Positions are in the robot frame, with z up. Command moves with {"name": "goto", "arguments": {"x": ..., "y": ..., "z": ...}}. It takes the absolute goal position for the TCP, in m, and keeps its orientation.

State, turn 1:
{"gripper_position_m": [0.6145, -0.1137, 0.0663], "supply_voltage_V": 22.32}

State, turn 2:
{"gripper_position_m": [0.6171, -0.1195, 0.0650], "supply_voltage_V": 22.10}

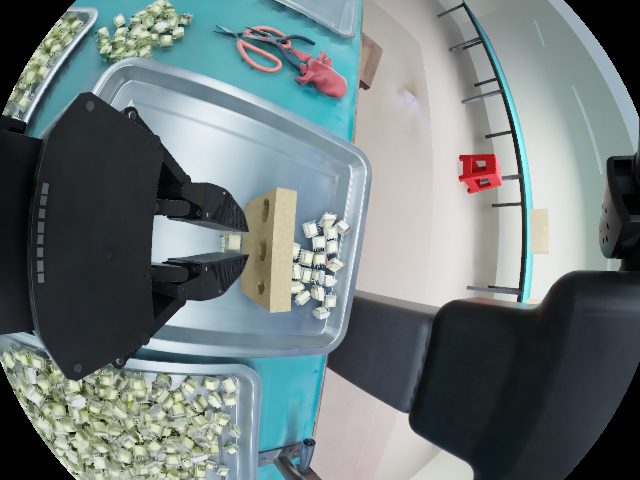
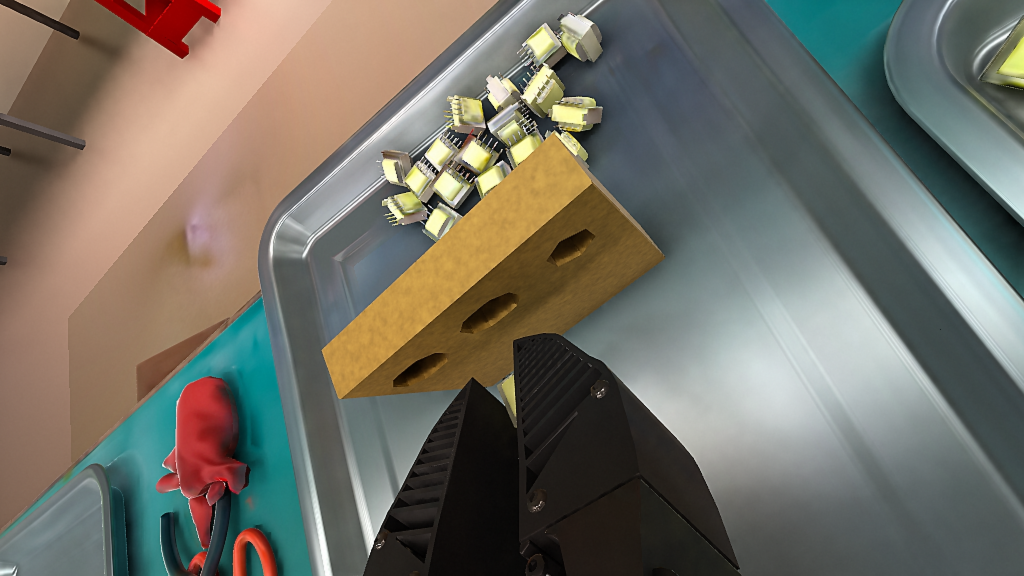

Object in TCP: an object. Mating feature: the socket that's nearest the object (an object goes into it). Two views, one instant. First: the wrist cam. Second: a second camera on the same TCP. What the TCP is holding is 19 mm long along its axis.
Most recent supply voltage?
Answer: 22.10 V
